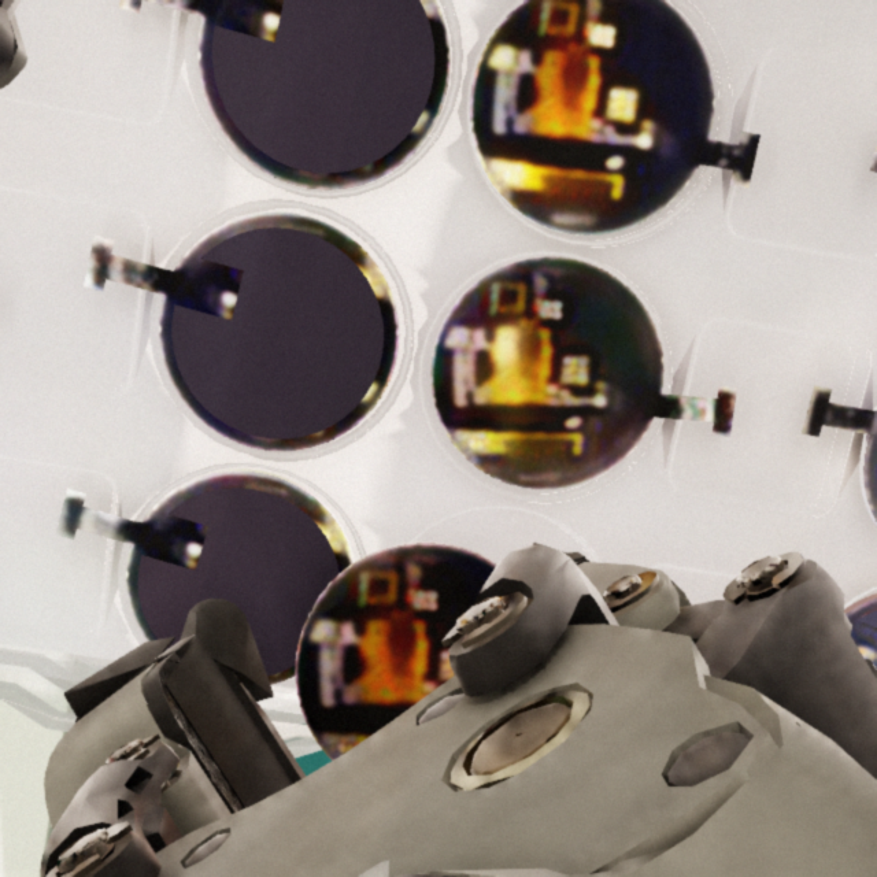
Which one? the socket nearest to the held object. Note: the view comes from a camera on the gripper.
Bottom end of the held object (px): (424, 667)
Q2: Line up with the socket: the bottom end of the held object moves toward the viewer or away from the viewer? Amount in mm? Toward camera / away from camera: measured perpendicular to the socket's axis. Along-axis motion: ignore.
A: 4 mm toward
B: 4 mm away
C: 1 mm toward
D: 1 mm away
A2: B
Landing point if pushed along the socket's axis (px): (421, 618)
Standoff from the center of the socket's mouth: 24 mm
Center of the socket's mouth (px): (495, 623)
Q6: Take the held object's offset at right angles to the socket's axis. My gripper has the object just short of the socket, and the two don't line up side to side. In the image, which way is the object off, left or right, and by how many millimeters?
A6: Left, 15 mm
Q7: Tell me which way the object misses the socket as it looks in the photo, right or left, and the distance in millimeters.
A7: Left, 15 millimeters
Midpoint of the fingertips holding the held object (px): (425, 669)
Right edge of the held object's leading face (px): (550, 647)
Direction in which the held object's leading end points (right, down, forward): [-0.02, -0.04, 1.00]
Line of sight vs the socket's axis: 22°
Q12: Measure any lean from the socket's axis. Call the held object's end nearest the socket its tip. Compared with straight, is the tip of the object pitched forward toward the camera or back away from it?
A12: The tip is pitched back away from the camera.
